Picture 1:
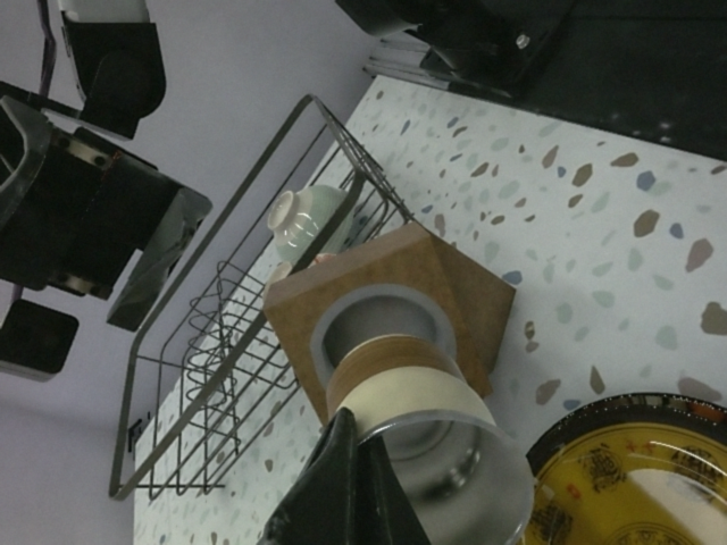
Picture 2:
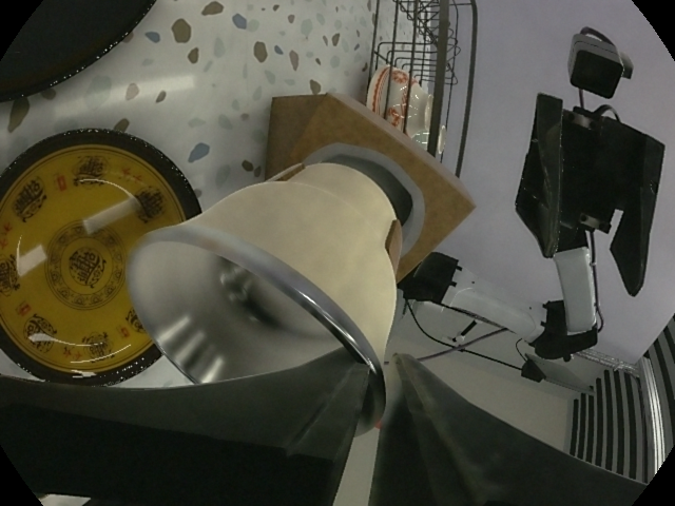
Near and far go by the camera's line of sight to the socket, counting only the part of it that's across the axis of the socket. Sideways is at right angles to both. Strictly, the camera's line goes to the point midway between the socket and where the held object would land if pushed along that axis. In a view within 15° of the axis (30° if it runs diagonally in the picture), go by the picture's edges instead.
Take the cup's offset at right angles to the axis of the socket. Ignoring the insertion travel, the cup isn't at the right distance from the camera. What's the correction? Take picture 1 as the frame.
Bring it closer to the camera.
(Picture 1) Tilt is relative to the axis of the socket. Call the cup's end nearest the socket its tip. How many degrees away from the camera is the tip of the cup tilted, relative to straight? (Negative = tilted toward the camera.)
-3.2°
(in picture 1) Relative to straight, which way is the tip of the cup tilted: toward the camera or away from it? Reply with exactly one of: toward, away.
toward
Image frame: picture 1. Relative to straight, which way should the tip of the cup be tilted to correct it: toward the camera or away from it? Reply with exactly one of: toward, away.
away
